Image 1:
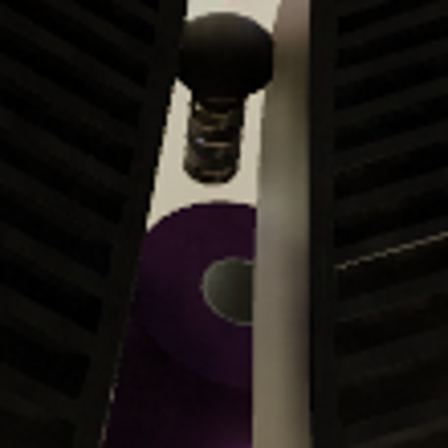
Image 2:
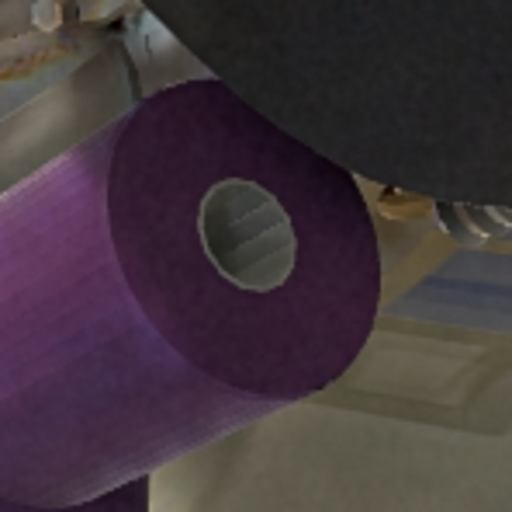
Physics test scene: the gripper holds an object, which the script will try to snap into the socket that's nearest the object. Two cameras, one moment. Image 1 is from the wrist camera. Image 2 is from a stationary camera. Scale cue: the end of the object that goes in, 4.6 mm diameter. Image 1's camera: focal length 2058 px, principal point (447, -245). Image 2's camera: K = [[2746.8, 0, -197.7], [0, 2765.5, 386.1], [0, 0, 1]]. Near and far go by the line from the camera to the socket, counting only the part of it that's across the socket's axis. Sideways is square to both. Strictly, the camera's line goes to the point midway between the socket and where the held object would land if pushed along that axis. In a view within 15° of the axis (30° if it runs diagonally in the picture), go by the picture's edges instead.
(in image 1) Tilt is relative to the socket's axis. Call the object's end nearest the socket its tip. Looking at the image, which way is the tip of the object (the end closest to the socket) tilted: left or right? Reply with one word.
right
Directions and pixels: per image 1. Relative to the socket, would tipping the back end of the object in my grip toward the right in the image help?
Yes
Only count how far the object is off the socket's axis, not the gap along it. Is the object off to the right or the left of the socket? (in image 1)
It's off to the left.
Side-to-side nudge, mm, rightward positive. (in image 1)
5.9 mm
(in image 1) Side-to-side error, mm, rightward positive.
-5.9 mm
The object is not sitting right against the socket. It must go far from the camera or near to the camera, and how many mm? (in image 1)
Near to the camera, by 1.8 mm.
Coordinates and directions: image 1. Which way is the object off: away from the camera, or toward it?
away
